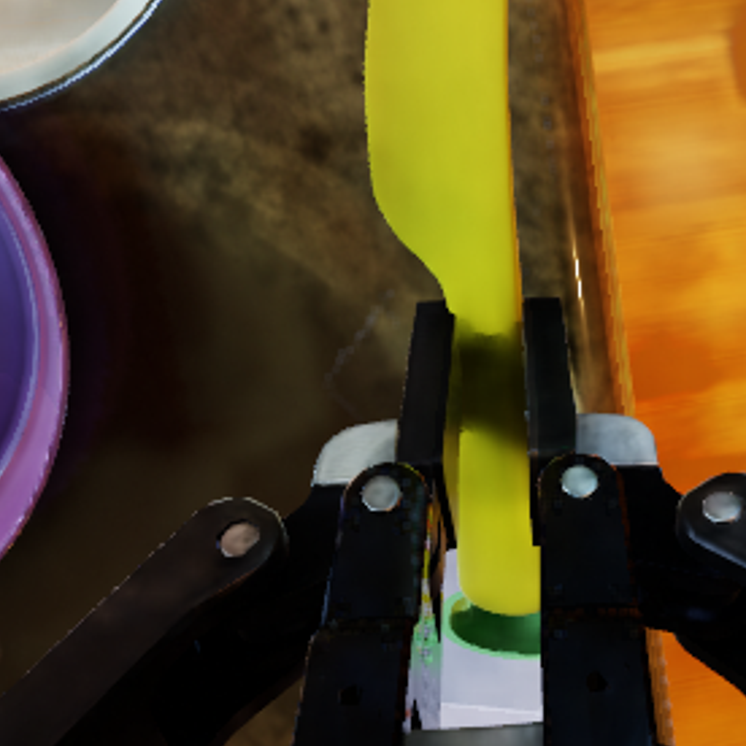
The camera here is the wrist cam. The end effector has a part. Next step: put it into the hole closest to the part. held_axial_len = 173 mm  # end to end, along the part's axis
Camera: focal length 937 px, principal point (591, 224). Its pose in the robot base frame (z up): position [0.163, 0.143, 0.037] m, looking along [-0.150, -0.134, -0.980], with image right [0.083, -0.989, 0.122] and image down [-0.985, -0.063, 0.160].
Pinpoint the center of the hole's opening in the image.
(515, 622)

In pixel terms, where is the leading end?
(514, 608)

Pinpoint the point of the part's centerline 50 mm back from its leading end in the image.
(501, 453)

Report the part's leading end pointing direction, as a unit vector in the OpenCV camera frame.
[0.00, 0.83, 0.56]

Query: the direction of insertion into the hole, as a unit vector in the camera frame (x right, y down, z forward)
[-0.13, 0.81, 0.57]

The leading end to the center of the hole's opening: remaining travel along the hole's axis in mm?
0.3 mm

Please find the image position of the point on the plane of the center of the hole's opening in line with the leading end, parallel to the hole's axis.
(514, 609)

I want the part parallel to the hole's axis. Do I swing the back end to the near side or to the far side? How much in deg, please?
Near side, 1°

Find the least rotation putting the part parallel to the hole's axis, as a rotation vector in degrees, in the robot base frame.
[3, -2, -7]

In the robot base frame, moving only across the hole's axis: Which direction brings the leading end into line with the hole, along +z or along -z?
+z

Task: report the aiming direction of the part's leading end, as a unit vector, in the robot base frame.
[-0.90, -0.13, -0.41]

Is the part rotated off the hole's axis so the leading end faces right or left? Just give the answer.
Right

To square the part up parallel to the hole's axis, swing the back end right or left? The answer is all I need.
Right

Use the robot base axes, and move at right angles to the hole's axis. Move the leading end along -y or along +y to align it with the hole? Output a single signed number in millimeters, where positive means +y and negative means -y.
-0.2

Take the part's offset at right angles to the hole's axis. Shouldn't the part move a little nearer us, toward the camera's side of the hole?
Yes
